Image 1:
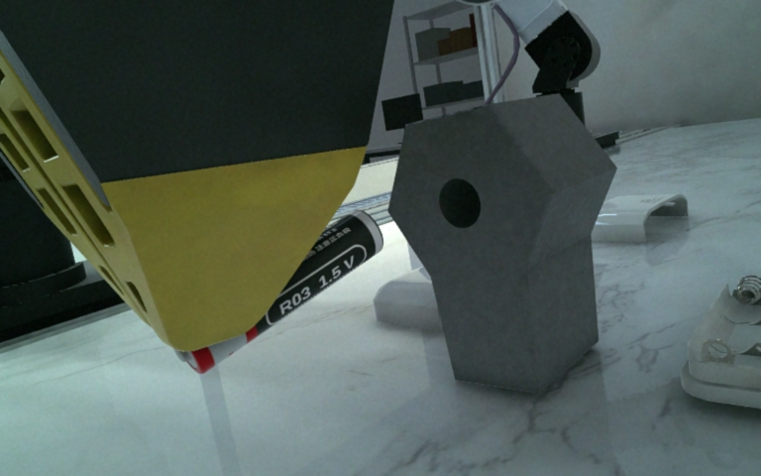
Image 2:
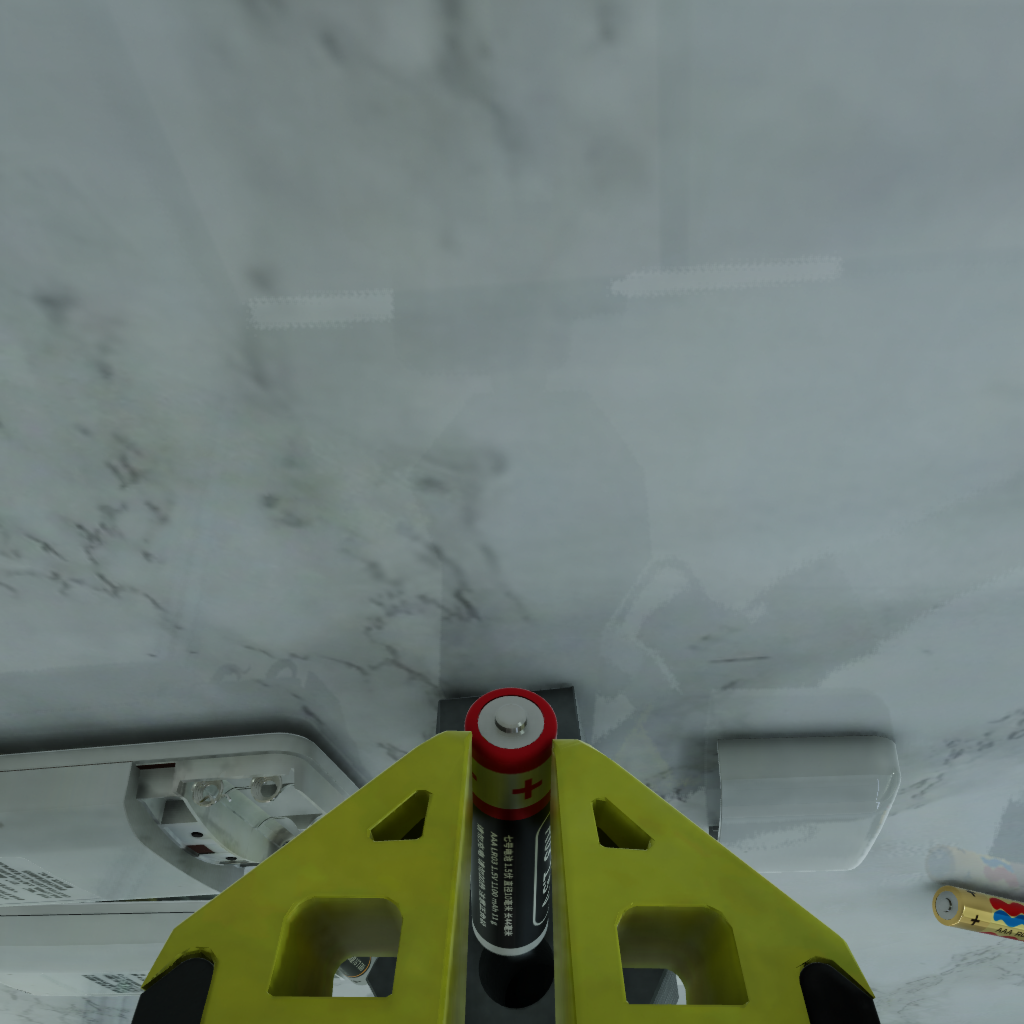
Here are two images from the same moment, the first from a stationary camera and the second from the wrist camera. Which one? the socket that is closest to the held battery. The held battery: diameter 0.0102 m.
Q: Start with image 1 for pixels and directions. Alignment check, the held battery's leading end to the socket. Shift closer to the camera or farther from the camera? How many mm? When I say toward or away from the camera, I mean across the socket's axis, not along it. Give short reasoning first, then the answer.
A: Image 1: leading end at (368, 229), socket at (459, 203)
Image 2: leading end at (510, 923), socket at (516, 966)
Let g be the gap along the axis, d the offset away from image 1's camera, and s the offset downward in image 1
s ≈ -0.9 mm
In image 1 it looks 19.4 mm out along the axis: 0.61 g + 0.79 d = 19.4
In image 2 it looks 2.5 mm across the axis (right is positive): 0.92 d + 0.38 s = 2.5
Solving: g = 27.8 mm, d = 3.1 mm
Final answer: Closer, 3.1 mm
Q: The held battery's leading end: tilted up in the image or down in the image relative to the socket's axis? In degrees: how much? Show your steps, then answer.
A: Leading end at (368, 229)
30 mm back along its center line: (250, 307)
If it were straight, that would be at (248, 269)
The difference has a component of 37.3 px down in the image
At about 5.64 px/mm, that's 37.3 / 5.64 = 6.6 mm
Its back end leans asin(6.6 / 30) = 13° that way, so its leading end points up in the image
Final answer: Up, 13 degrees
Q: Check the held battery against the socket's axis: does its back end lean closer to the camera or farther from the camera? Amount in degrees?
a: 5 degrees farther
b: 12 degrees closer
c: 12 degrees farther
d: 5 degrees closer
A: c
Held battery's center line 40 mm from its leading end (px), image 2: (510, 741)
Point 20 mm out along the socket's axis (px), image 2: (496, 936)
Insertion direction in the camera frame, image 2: [0.15, 0.55, 0.83]
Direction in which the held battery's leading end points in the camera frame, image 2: [0.00, 0.75, 0.66]
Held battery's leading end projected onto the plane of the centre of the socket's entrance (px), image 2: (536, 967)
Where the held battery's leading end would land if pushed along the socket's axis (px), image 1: (448, 203)
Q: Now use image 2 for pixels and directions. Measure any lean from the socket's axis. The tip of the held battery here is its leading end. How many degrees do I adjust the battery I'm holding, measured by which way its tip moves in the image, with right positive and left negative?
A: 8°
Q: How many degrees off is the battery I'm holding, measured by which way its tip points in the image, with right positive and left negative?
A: -8°
